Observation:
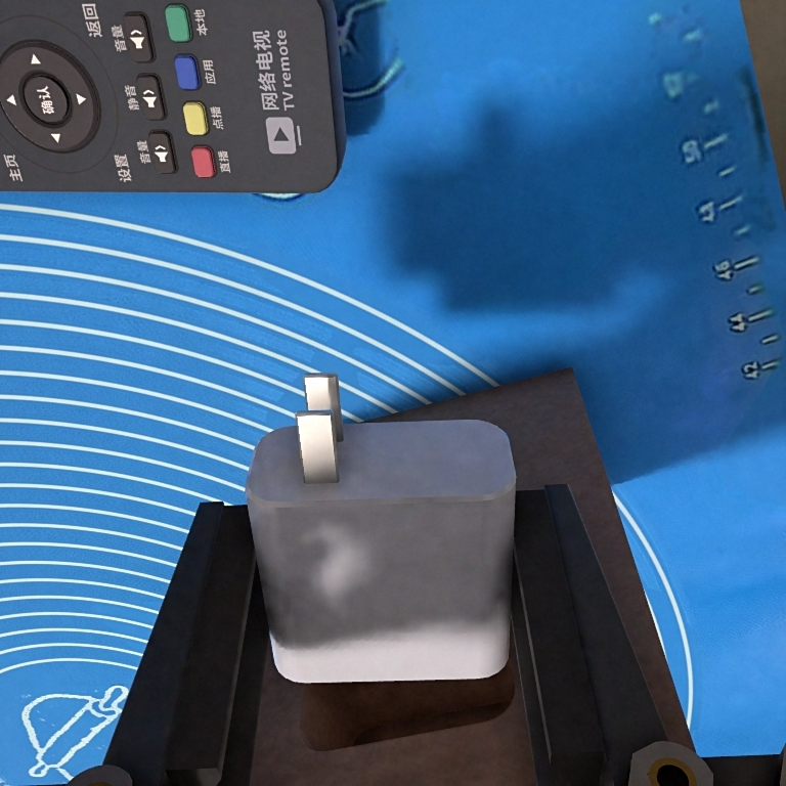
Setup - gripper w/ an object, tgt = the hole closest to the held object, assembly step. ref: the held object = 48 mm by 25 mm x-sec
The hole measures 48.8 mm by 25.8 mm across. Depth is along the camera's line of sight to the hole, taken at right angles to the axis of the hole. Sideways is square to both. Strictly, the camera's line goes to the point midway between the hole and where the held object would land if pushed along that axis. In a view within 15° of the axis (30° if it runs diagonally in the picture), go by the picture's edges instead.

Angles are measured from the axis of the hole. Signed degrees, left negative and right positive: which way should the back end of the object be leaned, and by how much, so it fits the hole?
-15°
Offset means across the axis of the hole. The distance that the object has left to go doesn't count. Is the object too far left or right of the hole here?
right
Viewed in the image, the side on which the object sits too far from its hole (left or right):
Right
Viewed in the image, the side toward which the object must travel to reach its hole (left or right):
Left
